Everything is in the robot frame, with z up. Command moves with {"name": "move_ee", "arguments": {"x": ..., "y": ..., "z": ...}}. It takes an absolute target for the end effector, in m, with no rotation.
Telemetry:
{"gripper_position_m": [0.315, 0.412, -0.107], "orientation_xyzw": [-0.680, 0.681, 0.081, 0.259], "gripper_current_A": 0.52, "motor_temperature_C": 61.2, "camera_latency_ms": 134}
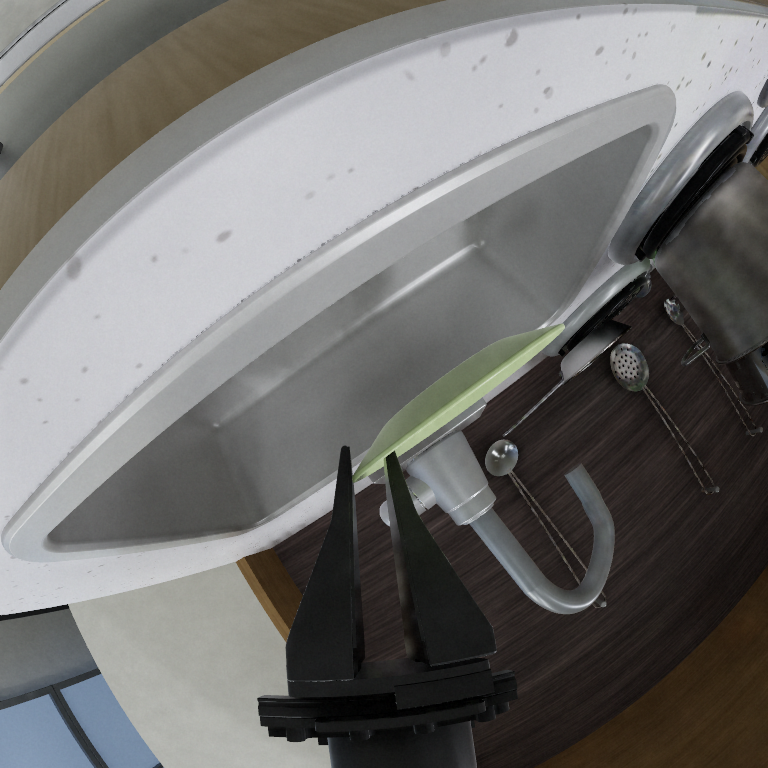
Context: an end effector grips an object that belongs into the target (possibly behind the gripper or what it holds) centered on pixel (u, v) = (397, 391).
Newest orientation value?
[-0.680, 0.681, 0.081, 0.259]

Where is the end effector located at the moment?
[0.315, 0.412, -0.107]

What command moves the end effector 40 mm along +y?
{"name": "move_ee", "arguments": {"x": 0.315, "y": 0.452, "z": -0.107}}
